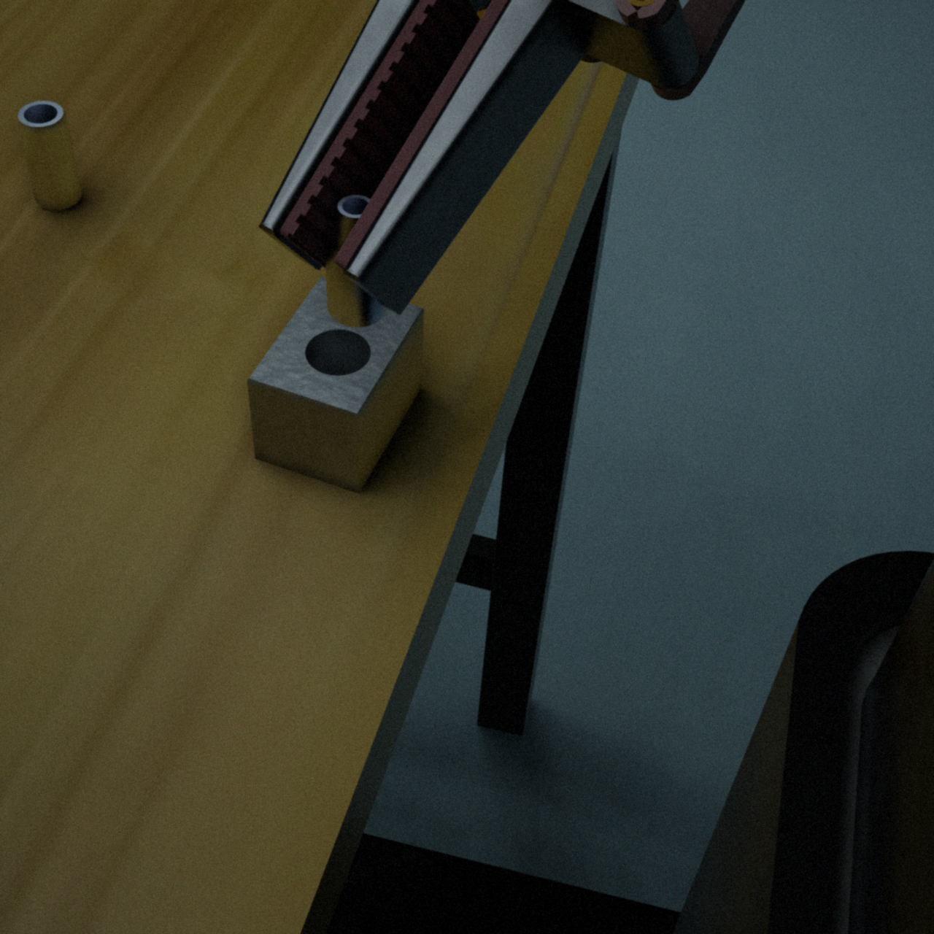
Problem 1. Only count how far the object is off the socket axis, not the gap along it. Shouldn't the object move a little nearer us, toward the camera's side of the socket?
No
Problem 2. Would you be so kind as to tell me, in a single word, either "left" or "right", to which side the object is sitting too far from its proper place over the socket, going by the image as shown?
right
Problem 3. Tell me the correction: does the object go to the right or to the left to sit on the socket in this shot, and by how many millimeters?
To the left, 4 millimeters
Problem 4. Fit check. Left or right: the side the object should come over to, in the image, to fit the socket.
Left
